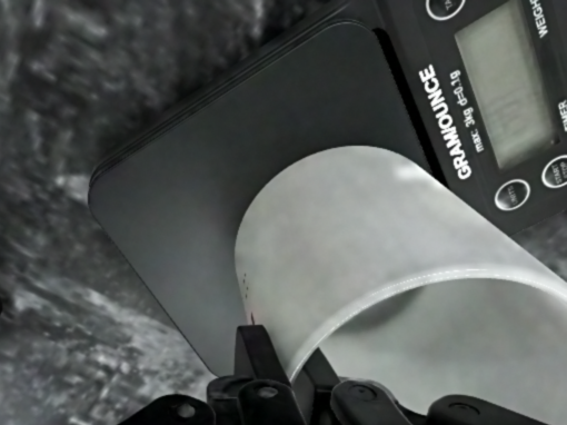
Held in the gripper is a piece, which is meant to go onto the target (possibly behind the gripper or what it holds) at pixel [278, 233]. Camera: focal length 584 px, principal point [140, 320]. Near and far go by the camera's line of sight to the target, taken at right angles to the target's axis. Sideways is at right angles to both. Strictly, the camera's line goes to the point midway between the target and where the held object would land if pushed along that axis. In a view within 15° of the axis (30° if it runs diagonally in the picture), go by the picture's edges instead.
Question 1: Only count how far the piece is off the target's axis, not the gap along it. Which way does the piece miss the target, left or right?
right

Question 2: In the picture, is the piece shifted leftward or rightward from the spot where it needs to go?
It's shifted rightward.
